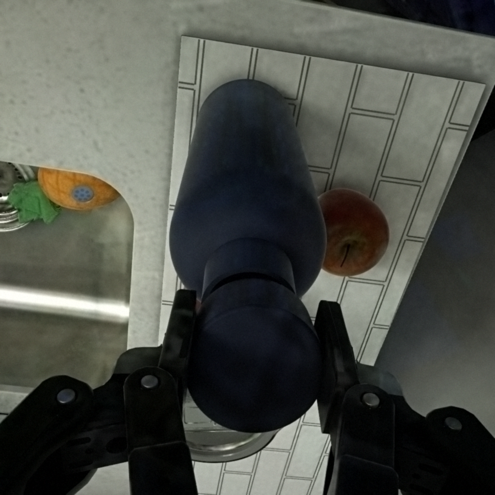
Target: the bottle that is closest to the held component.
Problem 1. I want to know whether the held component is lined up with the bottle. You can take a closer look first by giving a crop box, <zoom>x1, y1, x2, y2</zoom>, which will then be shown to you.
<zoom>140, 220, 370, 450</zoom>
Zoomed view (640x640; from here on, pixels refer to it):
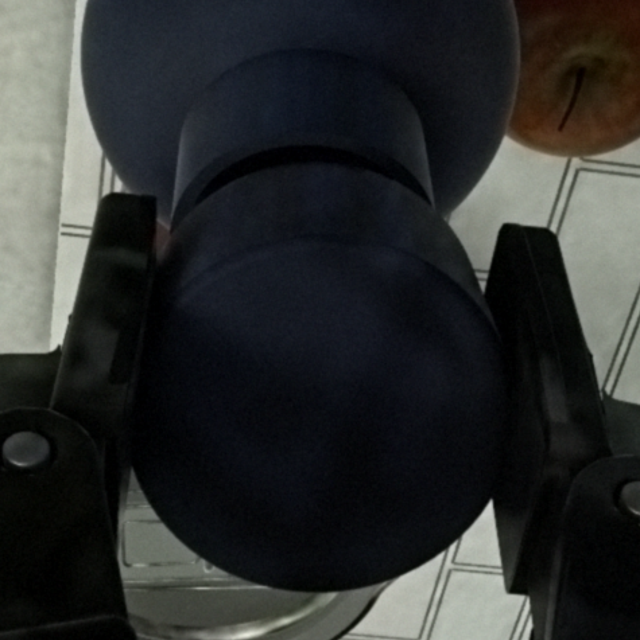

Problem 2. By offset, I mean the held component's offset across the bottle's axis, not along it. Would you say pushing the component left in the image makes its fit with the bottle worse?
No

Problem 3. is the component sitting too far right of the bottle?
yes

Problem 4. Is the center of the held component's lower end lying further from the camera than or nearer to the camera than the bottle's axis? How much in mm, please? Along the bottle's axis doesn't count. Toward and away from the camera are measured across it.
0 mm

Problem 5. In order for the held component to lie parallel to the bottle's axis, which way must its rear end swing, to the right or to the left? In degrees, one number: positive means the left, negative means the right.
1

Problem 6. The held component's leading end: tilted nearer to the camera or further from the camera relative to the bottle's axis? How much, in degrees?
Further, 18°

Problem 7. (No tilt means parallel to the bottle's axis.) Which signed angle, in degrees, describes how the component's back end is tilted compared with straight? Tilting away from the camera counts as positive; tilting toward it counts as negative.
-18°
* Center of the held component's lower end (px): [312, 318]
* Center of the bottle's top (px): [303, 243]
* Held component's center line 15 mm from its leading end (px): [316, 372]
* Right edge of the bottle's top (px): [439, 239]
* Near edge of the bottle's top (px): [300, 131]
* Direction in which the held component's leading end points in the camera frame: [-0.02, -0.24, 0.97]
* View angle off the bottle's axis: 39°
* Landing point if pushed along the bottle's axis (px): [310, 245]
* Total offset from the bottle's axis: 1 mm
